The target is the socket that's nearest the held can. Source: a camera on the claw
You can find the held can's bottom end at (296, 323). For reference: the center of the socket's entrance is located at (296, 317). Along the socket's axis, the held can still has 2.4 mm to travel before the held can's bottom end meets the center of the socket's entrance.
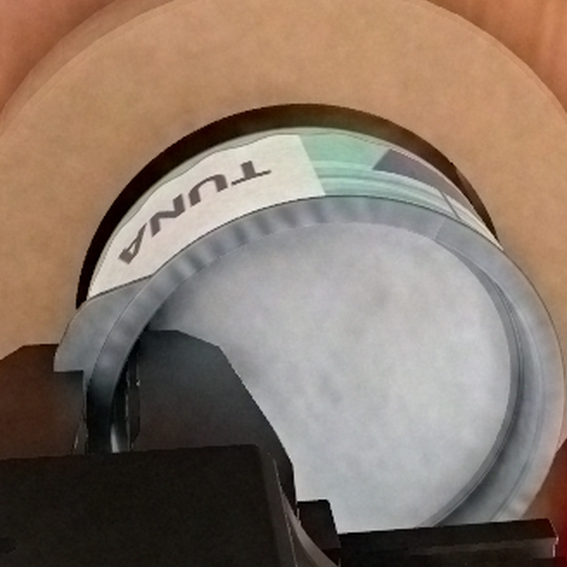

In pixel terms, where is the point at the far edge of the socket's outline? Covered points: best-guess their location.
(366, 492)

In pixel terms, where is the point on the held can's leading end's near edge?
(222, 138)

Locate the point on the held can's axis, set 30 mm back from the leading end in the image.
(330, 417)

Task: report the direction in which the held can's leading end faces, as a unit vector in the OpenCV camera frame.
[-0.19, -0.40, 0.90]

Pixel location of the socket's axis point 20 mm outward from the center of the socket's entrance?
(317, 368)

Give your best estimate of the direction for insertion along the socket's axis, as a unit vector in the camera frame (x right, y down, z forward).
[-0.18, -0.34, 0.92]

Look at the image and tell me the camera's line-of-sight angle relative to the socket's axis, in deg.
24°

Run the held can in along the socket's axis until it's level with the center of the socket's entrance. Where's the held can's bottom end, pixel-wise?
(293, 317)

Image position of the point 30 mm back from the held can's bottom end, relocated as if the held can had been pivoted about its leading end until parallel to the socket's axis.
(328, 405)

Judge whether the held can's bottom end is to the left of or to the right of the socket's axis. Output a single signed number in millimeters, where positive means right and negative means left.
0

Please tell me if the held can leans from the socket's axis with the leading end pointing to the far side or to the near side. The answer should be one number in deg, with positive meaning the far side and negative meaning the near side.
-3

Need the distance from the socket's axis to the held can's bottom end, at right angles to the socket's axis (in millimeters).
0 mm
